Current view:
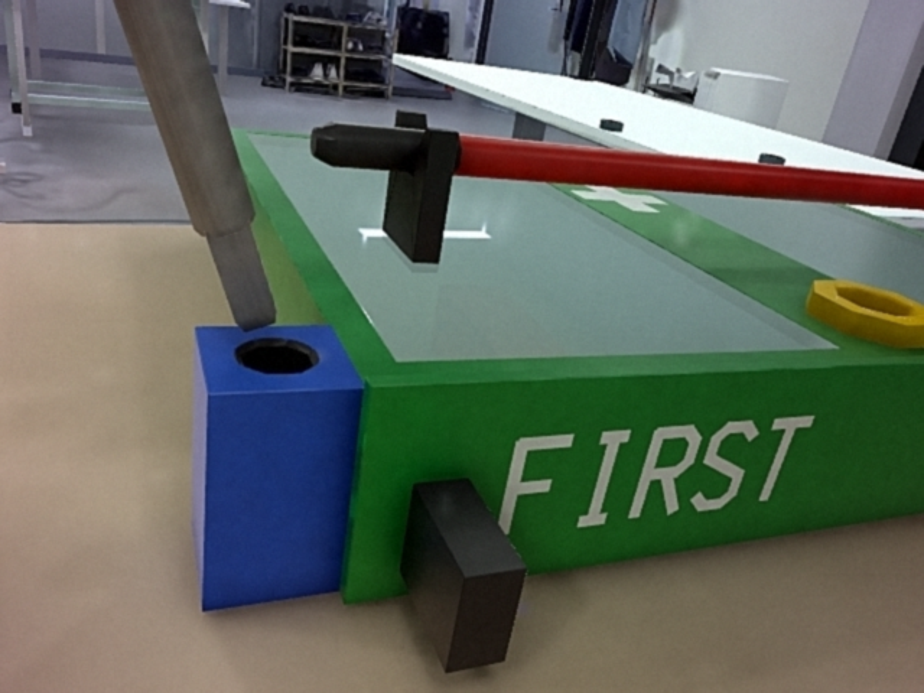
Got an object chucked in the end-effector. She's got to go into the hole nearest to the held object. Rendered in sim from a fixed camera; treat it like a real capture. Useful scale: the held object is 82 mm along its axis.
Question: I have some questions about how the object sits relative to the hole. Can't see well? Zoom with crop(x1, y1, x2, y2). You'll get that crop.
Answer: crop(140, 140, 430, 430)
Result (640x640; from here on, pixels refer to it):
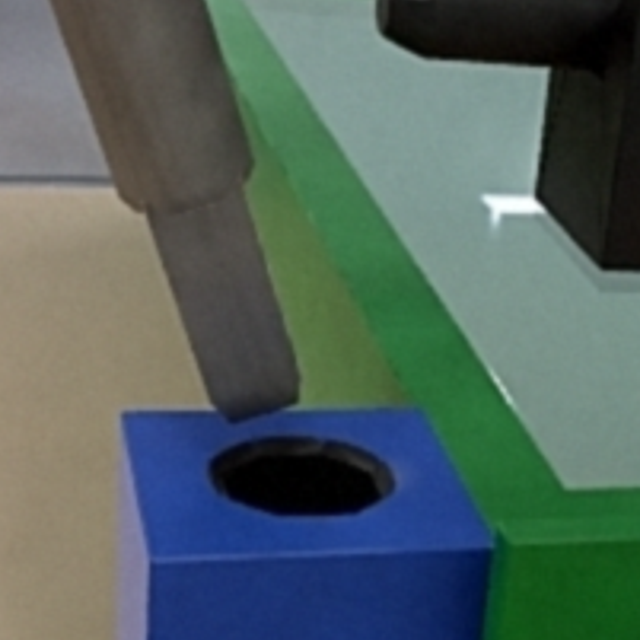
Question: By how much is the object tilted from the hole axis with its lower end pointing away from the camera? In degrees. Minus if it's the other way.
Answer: 4
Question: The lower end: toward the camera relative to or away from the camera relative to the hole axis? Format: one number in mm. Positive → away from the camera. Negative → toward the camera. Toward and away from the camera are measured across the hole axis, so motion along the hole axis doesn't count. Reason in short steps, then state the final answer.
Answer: Lower end at (260, 401), hole at (302, 474)
Gap along the axis ≈ 4.2 mm
Pushed straight in, it lands at (258, 444)
Its miss has a component of 27.5 px away from the camera
Scale that way ≈ 4.91 px/mm
Offset = 27.5 / 4.91 = 5.6 mm
Final answer: 5.6
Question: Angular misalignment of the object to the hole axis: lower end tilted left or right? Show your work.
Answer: Lower end at (260, 401)
30 mm back along its center line: (153, 76)
If it were straight, that would be at (278, 64)
The difference has a component of 123.5 px left
At about 13.04 px/mm, that's 123.5 / 13.04 = 9.5 mm
Its tail end leans asin(9.5 / 30) = 18° that way, so its lower end points right
Final answer: Right
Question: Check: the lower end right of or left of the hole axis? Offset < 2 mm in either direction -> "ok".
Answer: Left
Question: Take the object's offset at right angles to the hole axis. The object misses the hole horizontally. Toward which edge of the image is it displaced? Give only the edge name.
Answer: left
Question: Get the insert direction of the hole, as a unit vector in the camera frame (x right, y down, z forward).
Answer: [-0.16, 0.90, 0.40]
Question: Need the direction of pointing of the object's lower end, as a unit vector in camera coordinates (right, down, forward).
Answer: [0.14, 0.84, 0.52]
